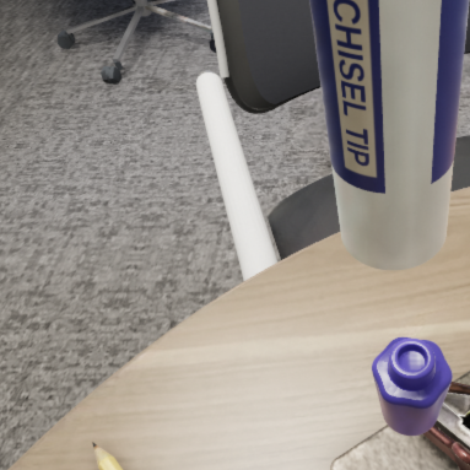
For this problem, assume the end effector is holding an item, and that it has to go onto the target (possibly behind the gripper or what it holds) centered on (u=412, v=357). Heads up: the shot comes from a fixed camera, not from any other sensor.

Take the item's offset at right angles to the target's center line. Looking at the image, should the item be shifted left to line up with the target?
No
